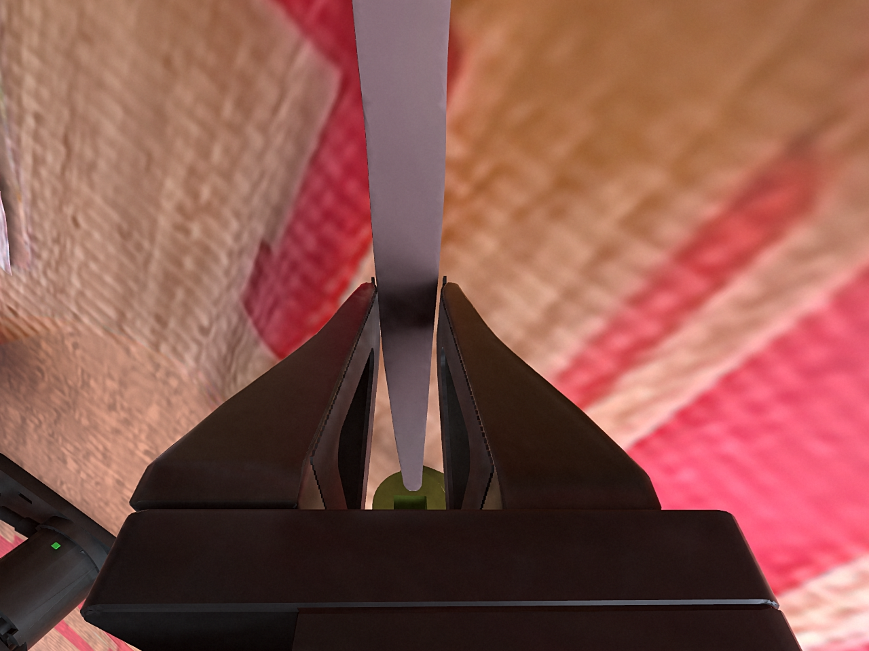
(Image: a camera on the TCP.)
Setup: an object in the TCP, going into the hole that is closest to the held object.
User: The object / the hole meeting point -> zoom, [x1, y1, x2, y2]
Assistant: [350, 420, 460, 530]
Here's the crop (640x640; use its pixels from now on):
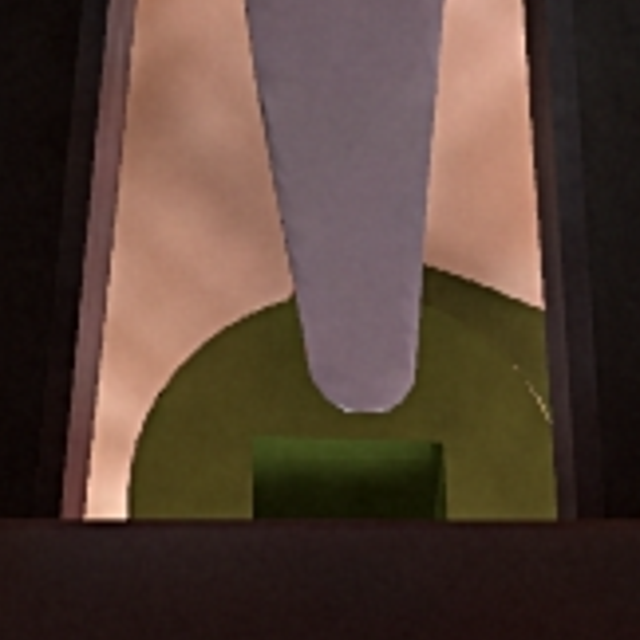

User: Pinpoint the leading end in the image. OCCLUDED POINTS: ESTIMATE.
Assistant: [362, 409]

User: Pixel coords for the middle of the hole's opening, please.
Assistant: [349, 483]

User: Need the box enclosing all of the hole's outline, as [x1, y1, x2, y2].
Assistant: [246, 436, 448, 530]

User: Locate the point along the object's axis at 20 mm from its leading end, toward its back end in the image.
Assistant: [360, 195]

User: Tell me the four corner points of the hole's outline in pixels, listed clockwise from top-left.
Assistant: [252, 436], [448, 442], [448, 530], [246, 525]

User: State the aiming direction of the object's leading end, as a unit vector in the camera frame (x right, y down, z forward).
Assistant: [-0.02, 0.84, 0.54]

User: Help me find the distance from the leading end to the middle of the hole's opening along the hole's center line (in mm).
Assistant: 6

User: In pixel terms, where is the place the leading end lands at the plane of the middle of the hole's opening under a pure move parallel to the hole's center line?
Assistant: [358, 456]

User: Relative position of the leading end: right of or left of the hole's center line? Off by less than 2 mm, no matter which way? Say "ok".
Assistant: ok

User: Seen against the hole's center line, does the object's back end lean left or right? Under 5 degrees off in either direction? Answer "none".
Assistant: none

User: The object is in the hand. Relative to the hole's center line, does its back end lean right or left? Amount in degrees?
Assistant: 4 degrees left

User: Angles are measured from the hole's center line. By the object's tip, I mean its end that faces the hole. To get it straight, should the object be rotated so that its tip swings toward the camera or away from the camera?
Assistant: Away from the camera

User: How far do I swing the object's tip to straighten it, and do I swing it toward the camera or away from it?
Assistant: 8°, away from the camera

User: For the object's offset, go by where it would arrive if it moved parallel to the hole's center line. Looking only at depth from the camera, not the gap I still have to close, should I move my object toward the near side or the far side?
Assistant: Toward the near side.

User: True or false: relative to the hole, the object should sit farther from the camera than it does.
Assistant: False

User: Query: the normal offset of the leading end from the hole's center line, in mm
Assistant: 2
